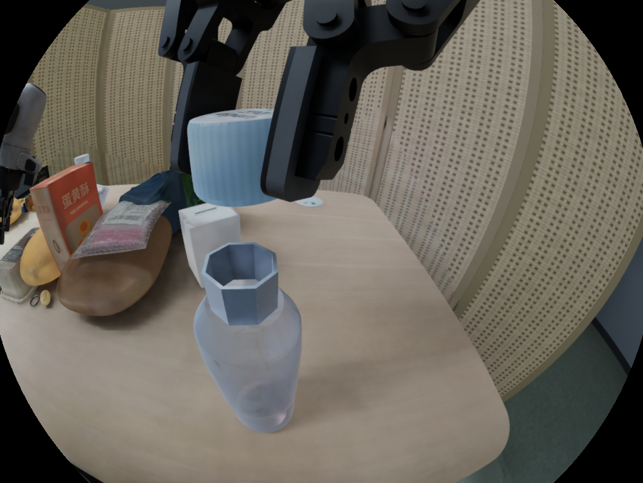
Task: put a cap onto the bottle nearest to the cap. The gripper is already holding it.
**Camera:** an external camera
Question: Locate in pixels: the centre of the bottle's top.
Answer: (239, 262)

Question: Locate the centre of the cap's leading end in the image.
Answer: (245, 182)

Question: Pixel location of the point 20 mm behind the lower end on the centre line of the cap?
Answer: (242, 121)

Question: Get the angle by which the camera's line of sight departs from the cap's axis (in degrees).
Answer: 67°

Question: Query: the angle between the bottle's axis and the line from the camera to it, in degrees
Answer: 53°

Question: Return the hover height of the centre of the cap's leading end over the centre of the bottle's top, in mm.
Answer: 27 mm

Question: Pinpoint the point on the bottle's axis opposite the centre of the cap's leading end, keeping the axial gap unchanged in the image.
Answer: (236, 190)

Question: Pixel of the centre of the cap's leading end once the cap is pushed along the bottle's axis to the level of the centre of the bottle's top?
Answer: (247, 250)

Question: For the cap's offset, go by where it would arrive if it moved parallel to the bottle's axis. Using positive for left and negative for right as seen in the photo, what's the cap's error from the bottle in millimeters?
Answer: -3 mm

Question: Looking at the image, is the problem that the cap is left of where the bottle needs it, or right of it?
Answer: It's right of it.

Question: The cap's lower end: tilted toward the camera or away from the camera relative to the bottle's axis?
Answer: away

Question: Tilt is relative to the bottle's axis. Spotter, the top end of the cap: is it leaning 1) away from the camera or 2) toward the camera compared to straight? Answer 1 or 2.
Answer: 2

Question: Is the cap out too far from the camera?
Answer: Yes

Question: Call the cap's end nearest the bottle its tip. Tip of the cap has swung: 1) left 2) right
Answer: 2

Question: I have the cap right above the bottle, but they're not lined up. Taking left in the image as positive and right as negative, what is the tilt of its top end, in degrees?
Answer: 5°

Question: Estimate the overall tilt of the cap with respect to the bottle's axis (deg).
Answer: 7°
